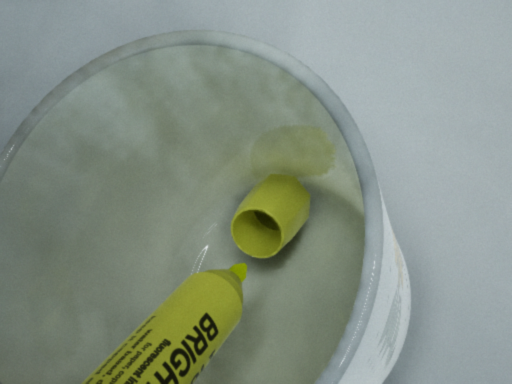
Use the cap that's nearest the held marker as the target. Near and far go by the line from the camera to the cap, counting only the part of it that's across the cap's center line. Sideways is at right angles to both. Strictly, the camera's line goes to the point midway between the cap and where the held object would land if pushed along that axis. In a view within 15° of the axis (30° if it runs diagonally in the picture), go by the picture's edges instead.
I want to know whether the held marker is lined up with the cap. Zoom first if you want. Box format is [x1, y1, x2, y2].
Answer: [140, 170, 320, 350]
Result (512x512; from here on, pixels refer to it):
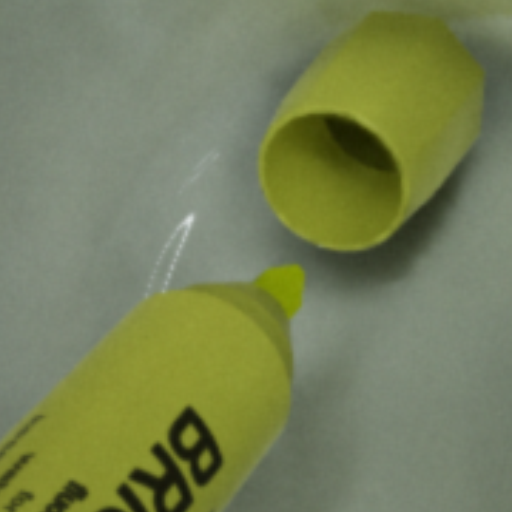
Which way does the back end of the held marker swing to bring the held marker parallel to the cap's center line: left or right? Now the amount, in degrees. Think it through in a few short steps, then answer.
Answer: Leading end at [287, 278]
30 mm back along its center line: [123, 467]
If it were straight, that would be at [144, 469]
The difference has a component of 17.6 px left
At about 13.16 px/mm, that's 17.6 / 13.16 = 1.3 mm
Its back end leans asin(1.3 / 30) = 2° that way, so its leading end points right
=> Right, 2°
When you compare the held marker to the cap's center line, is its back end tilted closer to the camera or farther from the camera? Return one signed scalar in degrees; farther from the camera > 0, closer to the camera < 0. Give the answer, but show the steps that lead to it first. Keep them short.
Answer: If it were straight, the held marker would be seen about 37° from end-on
It's seen about 39° from end-on
Its back end leans 39 - 37 = 2° farther from the camera, so its leading end points closer to the camera
=> 2
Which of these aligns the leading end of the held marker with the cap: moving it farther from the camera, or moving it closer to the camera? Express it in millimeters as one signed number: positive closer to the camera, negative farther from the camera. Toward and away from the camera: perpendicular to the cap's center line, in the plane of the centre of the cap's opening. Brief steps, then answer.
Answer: Leading end at [287, 278], cap at [332, 179]
Gap along the axis ≈ 21.2 mm
Pushed straight in, it lands at [365, 174]
Its miss has a component of 25.0 px closer to the camera
Scale that way ≈ 8.48 px/mm
Offset = 25.0 / 8.48 = 2.9 mm
=> -2.9
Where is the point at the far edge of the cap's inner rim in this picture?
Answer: [295, 228]
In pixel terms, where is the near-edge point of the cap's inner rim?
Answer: [370, 129]
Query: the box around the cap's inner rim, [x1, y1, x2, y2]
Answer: [263, 112, 402, 245]
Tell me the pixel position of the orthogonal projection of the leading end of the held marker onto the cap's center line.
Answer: [251, 283]
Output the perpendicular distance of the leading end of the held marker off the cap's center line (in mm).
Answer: 3.7 mm
